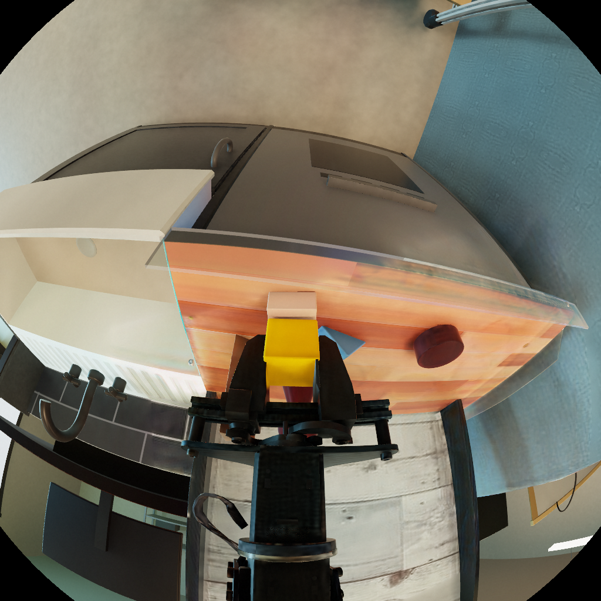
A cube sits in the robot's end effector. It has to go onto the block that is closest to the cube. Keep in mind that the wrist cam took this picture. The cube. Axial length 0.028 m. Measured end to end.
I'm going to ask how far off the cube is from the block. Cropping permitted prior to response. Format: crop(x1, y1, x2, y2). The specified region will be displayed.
crop(230, 280, 340, 390)
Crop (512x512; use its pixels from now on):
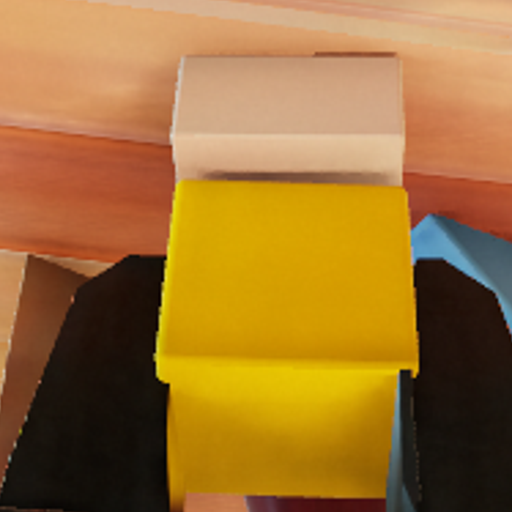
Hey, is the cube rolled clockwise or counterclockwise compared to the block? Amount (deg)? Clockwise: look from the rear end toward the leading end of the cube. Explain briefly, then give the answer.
Across its leading end, its midline runs from (180, 251) to (397, 258)
Matched to the block, that would run from (180, 254) to (398, 255)
So it's rolled about 3° clockwise
Answer: Clockwise, 3°
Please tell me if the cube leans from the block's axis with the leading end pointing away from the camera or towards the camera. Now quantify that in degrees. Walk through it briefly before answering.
If it were straight, the cube would be seen about 54° from end-on
It's seen about 49° from end-on
Its rear end leans 54 - 49 = 5° towards the camera, so its leading end points away from the camera
Answer: Away, 5°
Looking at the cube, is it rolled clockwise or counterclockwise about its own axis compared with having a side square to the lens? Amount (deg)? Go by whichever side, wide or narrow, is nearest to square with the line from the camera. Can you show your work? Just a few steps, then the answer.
Across its leading end, its midline runs from (180, 251) to (397, 258)
Square to the camera, that would run from (180, 251) to (397, 257)
So it's rolled about 0°
Answer: 0°
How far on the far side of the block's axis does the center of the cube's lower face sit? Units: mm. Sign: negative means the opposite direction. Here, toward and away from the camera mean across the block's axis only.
4.9
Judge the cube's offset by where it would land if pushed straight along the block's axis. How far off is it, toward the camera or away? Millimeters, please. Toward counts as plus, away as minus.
-4.9 mm
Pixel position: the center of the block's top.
(289, 210)
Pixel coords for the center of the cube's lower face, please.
(289, 255)
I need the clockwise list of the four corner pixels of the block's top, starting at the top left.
(168, 135), (406, 137), (396, 274), (189, 272)
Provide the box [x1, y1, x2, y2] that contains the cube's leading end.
[175, 174, 407, 324]
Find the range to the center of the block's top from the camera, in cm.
15.6 cm
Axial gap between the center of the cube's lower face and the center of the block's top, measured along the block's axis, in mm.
3.6 mm
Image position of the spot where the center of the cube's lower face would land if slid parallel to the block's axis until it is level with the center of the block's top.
(290, 233)
